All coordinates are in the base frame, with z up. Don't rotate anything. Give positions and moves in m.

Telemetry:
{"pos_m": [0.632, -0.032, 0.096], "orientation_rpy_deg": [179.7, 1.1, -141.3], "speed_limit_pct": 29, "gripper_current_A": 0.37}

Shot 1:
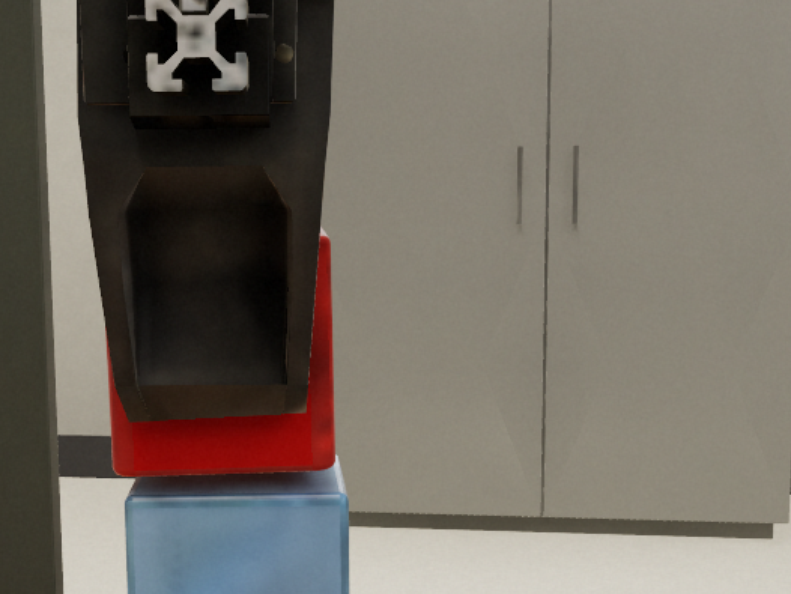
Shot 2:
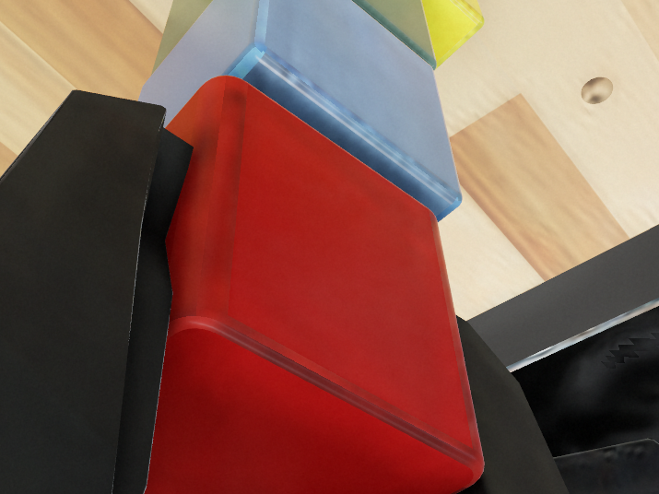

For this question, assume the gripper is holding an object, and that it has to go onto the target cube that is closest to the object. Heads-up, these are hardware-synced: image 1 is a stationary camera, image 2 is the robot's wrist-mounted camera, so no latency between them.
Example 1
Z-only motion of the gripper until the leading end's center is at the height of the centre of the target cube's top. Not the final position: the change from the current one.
[0.000, 0.000, -0.003]
